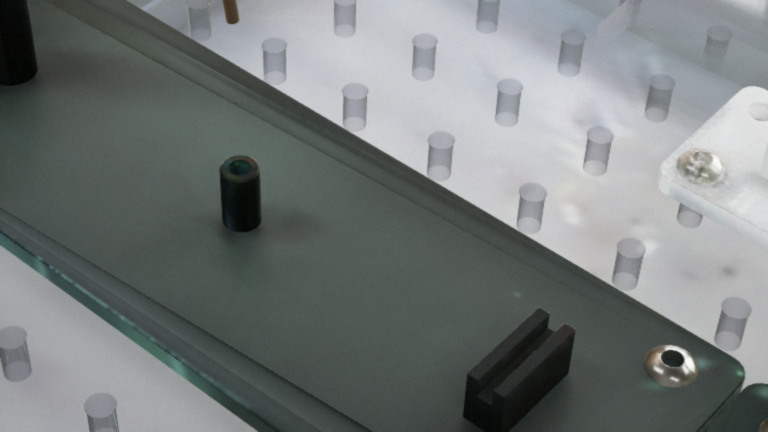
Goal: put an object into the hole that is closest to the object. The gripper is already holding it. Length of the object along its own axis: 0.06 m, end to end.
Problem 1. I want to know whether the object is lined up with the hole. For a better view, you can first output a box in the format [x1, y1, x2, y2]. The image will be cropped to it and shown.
[110, 0, 350, 240]
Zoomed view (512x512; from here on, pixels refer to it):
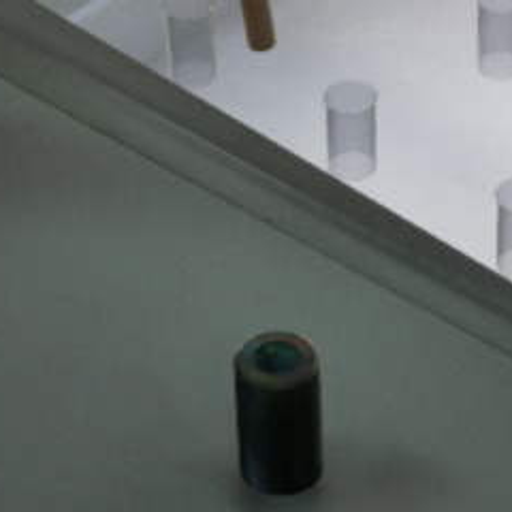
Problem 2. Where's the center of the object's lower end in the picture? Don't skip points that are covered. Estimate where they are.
[262, 46]
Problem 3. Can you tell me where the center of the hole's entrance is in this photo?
[276, 357]
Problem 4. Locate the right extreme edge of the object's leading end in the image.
[277, 43]
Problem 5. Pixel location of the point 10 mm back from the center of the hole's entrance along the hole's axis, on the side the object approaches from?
[273, 275]
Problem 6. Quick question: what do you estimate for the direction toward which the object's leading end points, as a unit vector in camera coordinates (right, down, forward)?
[0.11, 0.82, 0.56]
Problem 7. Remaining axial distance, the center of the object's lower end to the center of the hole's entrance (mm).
34 mm
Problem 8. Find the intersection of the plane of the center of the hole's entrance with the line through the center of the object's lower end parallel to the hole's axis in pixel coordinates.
[276, 345]
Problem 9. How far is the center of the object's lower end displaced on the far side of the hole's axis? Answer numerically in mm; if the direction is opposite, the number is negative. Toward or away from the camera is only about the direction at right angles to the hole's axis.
2
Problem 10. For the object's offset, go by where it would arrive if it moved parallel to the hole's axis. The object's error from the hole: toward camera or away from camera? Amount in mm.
Away from camera, 2 mm.
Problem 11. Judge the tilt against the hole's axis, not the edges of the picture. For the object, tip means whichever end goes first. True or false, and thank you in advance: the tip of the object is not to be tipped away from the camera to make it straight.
False
